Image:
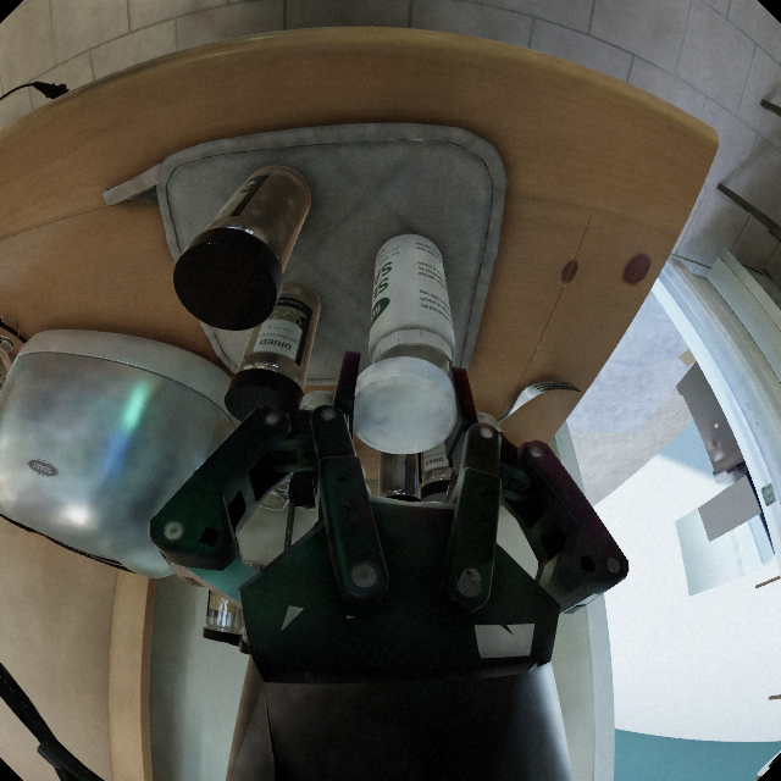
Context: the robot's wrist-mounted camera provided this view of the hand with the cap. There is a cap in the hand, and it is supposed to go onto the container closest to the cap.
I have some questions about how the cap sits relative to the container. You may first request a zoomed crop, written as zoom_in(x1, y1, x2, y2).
zoom_in(340, 280, 530, 470)
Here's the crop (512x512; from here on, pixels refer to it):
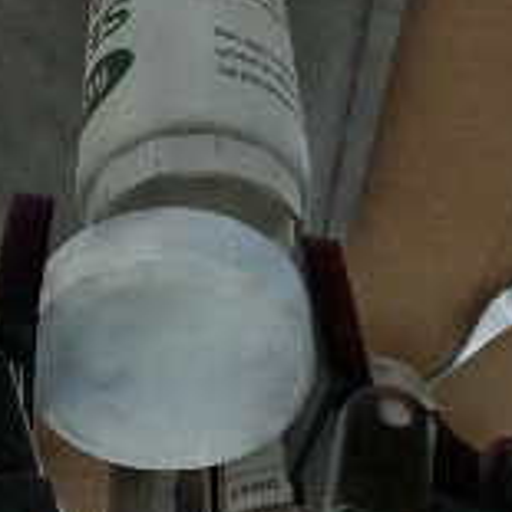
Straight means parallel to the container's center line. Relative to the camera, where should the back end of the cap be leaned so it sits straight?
Away from the camera
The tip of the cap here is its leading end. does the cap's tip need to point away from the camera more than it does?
no
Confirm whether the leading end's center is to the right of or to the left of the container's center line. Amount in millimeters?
Left, 4.4 mm
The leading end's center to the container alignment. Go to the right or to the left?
Right
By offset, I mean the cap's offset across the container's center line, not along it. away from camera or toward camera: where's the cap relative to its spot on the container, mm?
toward camera, 4.5 mm
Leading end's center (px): (169, 320)
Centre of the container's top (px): (195, 246)
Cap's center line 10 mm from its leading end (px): (169, 366)
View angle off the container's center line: 50°
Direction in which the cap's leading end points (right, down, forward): [0.02, -0.64, 0.77]
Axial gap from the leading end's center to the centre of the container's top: 18.3 mm
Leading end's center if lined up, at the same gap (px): (199, 337)
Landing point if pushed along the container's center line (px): (167, 228)
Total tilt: 13°
